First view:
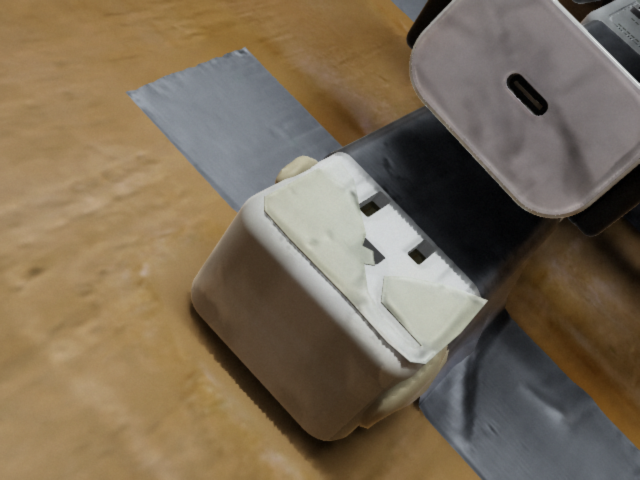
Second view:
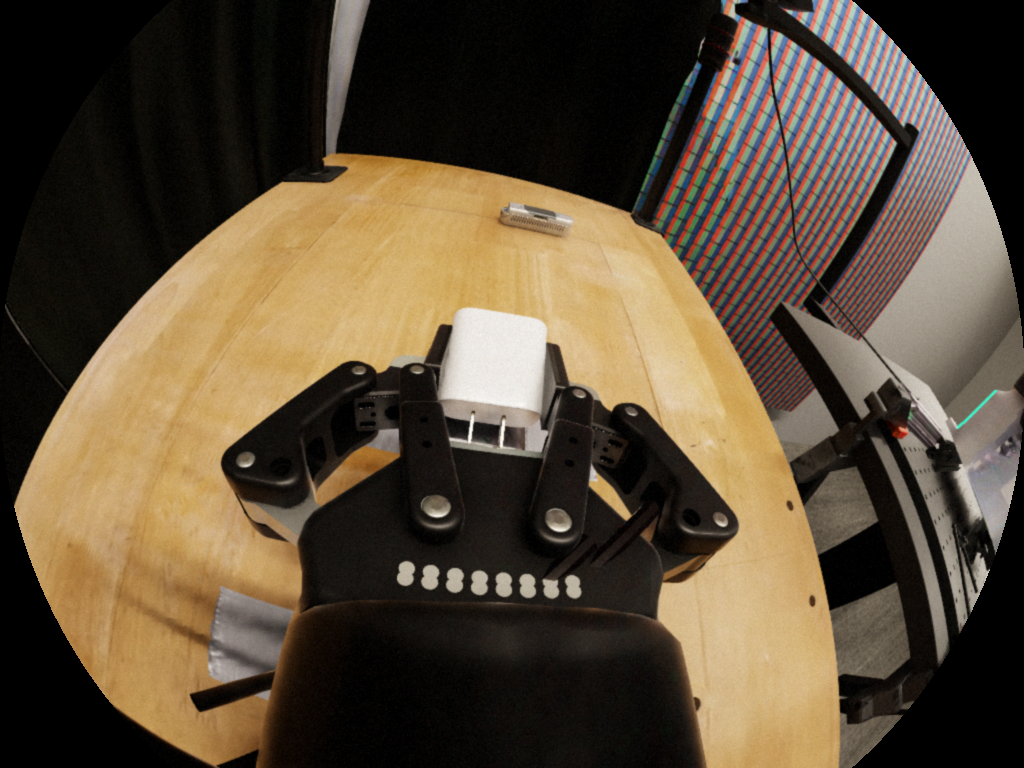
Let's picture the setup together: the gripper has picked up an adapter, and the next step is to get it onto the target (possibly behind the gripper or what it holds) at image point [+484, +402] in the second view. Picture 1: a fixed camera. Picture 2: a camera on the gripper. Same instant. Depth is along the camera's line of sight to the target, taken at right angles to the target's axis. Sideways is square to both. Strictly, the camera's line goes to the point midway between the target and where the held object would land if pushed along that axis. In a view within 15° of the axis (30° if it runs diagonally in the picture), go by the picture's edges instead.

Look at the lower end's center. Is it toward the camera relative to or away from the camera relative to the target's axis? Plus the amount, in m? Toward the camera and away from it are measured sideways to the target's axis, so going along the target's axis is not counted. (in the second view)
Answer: Away, 0.0039 m
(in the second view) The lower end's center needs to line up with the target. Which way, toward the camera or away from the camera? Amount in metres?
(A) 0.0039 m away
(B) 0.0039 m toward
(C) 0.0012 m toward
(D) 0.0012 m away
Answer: B
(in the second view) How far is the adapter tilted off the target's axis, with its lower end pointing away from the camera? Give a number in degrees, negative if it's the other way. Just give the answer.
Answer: +20
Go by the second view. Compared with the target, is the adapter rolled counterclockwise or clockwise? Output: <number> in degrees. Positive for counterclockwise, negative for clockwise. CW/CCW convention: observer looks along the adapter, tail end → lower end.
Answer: -1
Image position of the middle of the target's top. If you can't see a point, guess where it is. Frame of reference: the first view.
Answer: (462,181)
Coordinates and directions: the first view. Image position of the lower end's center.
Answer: (486,148)
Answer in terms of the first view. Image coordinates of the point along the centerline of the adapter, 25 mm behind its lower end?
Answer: (584,57)
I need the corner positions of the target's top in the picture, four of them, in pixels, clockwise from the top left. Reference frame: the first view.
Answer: (339,148), (446,95), (566,210), (484,293)
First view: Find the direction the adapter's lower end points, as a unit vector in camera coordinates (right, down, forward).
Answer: [-0.67, 0.66, 0.35]
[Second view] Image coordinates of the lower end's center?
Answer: (490,381)
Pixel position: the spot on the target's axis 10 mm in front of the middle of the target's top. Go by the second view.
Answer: (488,388)
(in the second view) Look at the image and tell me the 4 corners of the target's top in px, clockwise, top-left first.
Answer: (451,360), (523,373), (523,449), (437,436)
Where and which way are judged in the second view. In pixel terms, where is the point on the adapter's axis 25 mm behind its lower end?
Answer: (497,358)
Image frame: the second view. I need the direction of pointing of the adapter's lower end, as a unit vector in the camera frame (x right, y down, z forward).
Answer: [-0.16, 0.36, 0.92]
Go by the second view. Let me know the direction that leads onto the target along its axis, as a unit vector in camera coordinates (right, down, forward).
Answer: [-0.23, 0.65, 0.73]
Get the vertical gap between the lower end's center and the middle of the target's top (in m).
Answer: 0.0114 m
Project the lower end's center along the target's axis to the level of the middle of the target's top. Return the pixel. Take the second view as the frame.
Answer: (486,396)
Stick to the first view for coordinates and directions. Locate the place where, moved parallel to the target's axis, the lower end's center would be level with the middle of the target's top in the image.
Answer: (453,185)
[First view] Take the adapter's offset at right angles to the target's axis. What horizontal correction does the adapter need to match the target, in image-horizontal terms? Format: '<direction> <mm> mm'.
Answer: right 0.9 mm
